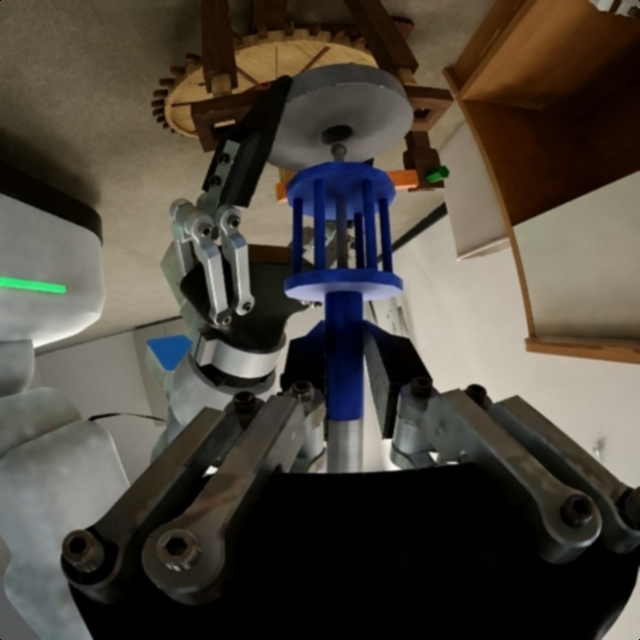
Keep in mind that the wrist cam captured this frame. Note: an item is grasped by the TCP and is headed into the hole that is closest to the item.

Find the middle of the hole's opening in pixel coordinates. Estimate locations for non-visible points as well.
(337, 135)
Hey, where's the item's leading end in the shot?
(338, 144)
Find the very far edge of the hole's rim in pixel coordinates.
(339, 143)
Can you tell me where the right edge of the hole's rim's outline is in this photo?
(353, 131)
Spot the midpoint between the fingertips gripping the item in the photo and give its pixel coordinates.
(342, 325)
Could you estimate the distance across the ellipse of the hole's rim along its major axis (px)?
34 px
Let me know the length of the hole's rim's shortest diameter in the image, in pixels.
17 px
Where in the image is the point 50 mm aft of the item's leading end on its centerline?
(342, 235)
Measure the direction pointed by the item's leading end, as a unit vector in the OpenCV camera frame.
[-0.01, -1.00, 0.08]
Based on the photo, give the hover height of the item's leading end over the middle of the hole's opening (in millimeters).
5 mm
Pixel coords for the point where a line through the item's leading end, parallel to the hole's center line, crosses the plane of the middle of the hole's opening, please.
(336, 135)
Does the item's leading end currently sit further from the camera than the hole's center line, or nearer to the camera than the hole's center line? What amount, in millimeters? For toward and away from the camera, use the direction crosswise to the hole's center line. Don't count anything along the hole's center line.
0 mm
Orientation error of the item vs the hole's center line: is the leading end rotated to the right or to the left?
Right
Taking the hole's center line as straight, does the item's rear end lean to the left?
Yes
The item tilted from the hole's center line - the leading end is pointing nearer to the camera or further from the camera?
Further
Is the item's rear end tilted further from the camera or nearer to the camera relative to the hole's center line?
Nearer
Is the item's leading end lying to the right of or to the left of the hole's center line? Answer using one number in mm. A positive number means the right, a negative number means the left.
-1
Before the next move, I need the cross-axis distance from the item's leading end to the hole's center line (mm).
1 mm
